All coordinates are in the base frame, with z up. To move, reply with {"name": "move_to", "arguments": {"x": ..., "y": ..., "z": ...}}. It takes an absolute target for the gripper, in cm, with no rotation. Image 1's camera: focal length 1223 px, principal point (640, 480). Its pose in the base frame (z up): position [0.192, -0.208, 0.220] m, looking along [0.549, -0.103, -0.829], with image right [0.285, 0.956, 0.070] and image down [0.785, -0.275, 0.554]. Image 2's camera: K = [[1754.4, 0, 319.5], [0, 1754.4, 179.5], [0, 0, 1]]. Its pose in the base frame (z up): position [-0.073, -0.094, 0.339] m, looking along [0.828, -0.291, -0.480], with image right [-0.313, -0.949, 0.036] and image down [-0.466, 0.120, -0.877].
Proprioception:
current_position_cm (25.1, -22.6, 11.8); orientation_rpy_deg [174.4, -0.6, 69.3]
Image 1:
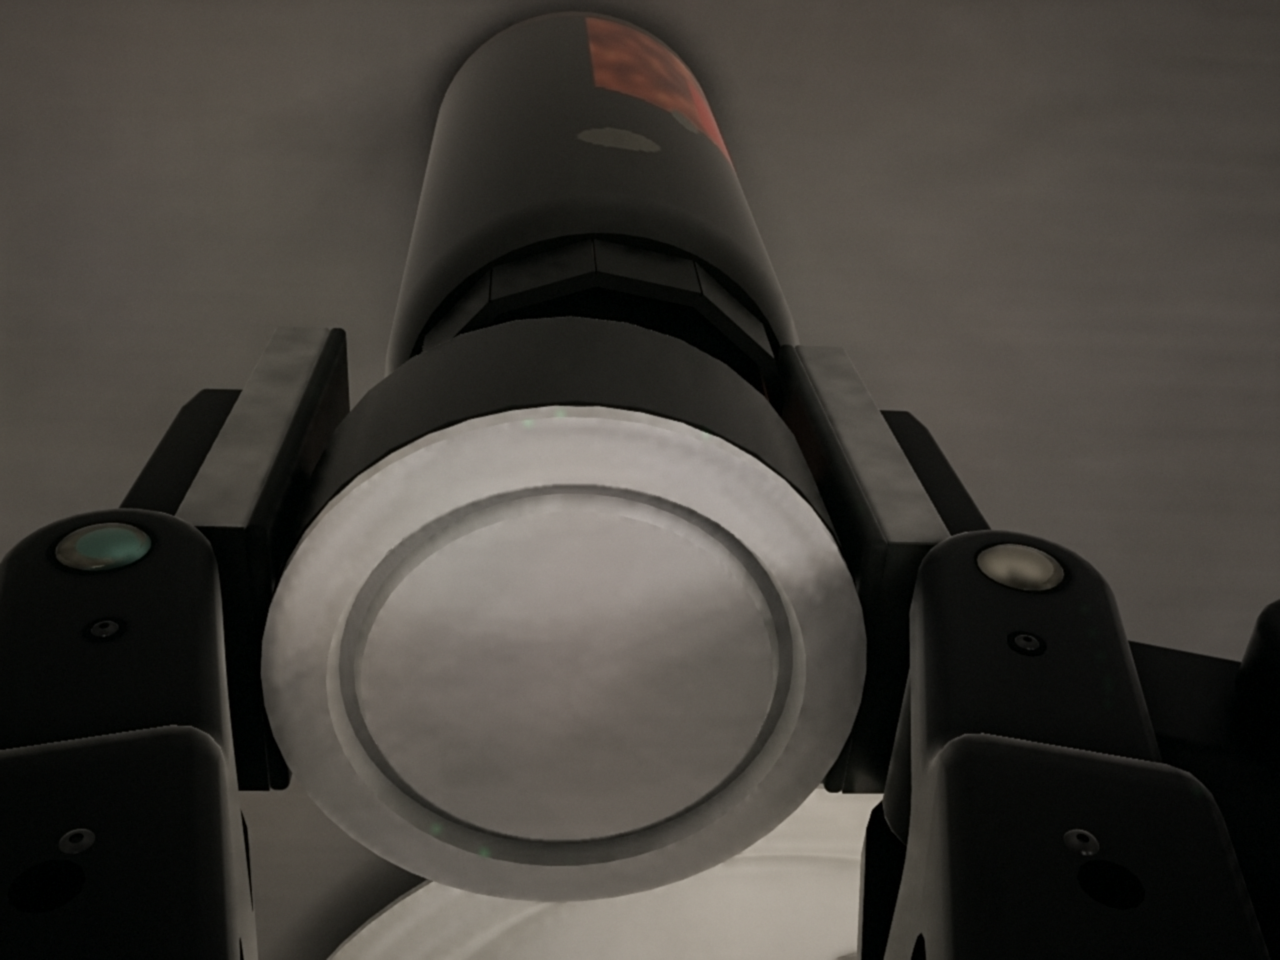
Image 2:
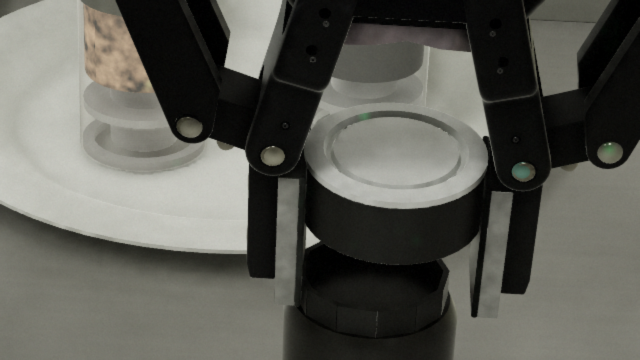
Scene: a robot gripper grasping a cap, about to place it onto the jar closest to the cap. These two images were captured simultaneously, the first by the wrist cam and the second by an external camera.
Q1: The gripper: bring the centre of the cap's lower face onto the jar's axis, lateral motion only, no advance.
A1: {"name": "move_to", "arguments": {"x": 25.2, "y": -22.3, "z": 11.8}}
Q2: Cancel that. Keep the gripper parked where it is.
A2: {"name": "move_to", "arguments": {"x": 25.1, "y": -22.6, "z": 11.8}}
